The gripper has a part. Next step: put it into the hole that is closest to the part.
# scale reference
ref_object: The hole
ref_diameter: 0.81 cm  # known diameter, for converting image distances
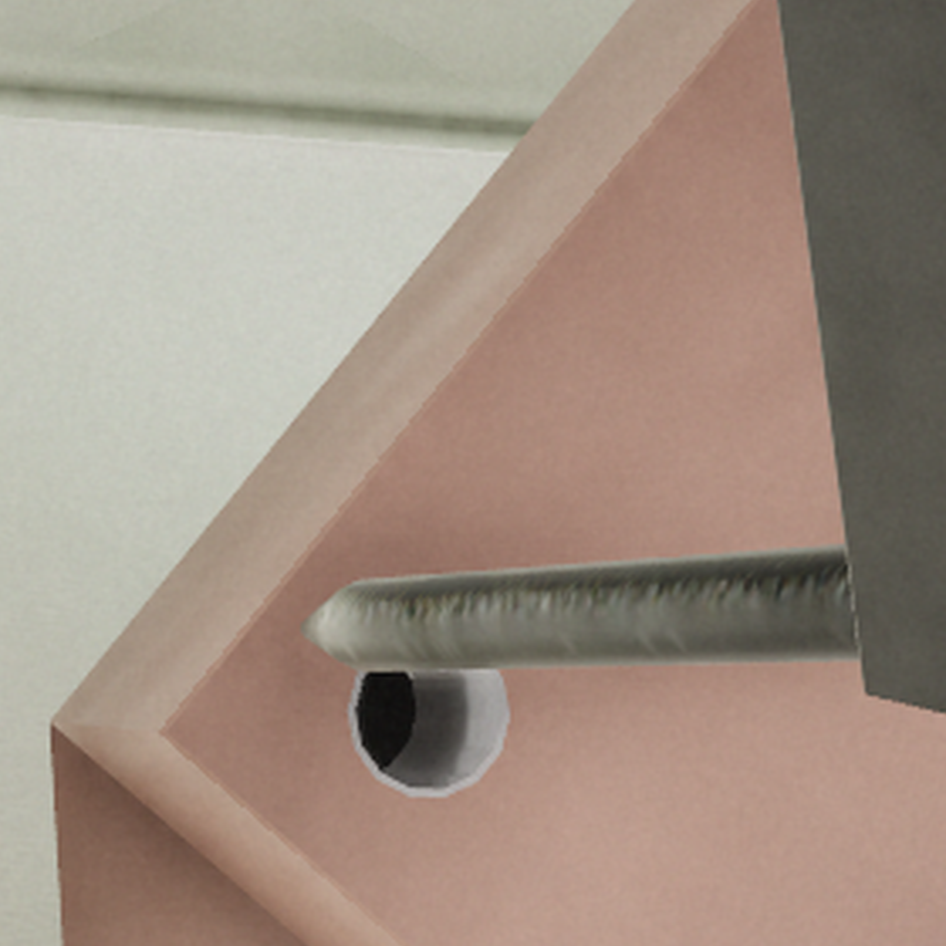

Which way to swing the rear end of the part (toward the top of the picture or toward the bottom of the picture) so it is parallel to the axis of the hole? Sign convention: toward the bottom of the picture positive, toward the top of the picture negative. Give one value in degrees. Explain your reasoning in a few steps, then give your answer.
Leading end at (309, 628)
50 mm back along its center line: (717, 610)
If it were straight, that would be at (658, 634)
The difference has a component of 27.6 px toward the top of the picture
At about 24.4 px/mm, that's 27.6 / 24.4 = 1.1 mm
Its rear end leans asin(1.1 / 50) = 1° that way, so its leading end points toward the bottom of the picture
So: +1
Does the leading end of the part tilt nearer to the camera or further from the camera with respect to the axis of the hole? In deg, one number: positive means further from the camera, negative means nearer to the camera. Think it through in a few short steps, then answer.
If it were straight, the part would be seen about 17° from end-on
It's seen about 20° from end-on
Its rear end leans 20 - 17 = 3° further from the camera, so its leading end points nearer to the camera
So: -3
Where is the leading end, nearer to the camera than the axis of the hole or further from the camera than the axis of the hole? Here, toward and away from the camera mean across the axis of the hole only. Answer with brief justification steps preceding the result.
Leading end at (309, 628), hole at (429, 713)
Gap along the axis ≈ 2.5 mm
Pushed straight in, it lands at (295, 628)
Its miss has a component of 138.1 px nearer to the camera
Scale that way ≈ 18.26 px/mm
Offset = 138.1 / 18.26 = 7.6 mm
So: Nearer
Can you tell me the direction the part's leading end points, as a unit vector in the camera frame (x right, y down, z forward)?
[-0.30, -0.11, 0.95]
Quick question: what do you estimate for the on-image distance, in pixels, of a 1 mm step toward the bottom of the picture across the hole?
19.2
